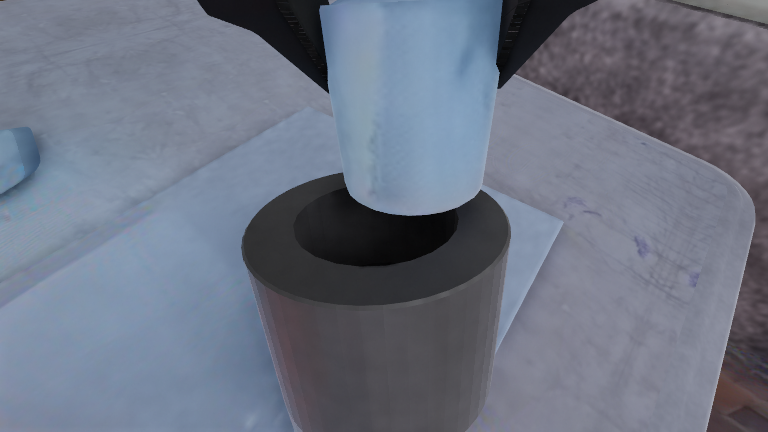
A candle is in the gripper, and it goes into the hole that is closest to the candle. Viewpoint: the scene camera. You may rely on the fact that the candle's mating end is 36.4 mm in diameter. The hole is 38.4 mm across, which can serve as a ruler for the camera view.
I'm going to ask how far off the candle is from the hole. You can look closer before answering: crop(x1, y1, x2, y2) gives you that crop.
crop(300, 0, 710, 410)
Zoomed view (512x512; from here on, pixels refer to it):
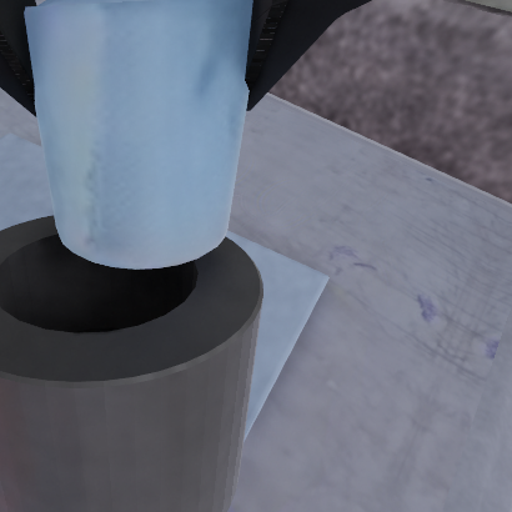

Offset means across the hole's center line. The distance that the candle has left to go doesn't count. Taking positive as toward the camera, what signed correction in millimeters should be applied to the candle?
+8.5 mm

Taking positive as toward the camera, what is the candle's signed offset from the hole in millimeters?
-8.5 mm
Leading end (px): (141, 231)
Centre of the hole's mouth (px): (94, 270)
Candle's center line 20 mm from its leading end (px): (140, 131)
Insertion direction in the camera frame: [0.05, 0.87, 0.49]
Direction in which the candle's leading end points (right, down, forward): [0.05, 0.87, 0.49]
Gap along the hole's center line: 3.7 mm
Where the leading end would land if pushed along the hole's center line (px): (141, 248)
